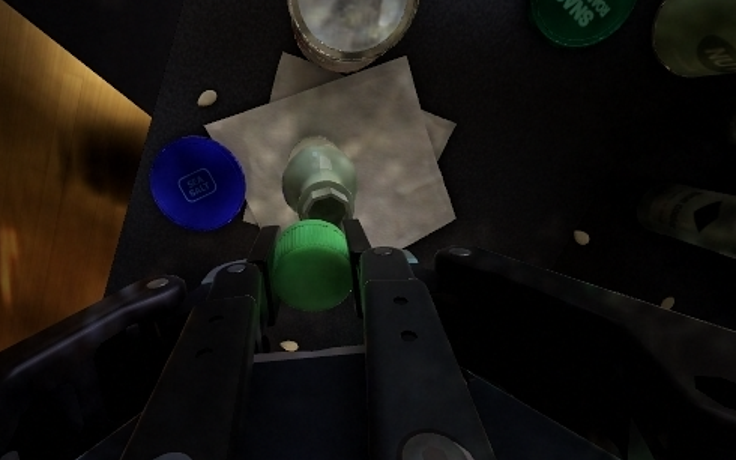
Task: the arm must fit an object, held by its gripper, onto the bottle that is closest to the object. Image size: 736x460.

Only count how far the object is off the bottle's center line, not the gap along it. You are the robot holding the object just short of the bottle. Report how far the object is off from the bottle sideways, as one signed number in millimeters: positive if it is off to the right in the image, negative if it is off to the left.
-7.5 mm
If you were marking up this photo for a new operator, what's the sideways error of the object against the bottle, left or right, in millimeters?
Left, 7.5 mm
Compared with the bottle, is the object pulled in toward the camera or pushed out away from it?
Pushed out
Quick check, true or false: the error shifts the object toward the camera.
False
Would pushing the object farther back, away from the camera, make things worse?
Yes
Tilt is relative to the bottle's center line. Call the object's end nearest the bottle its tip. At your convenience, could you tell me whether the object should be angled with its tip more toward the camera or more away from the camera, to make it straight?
Away
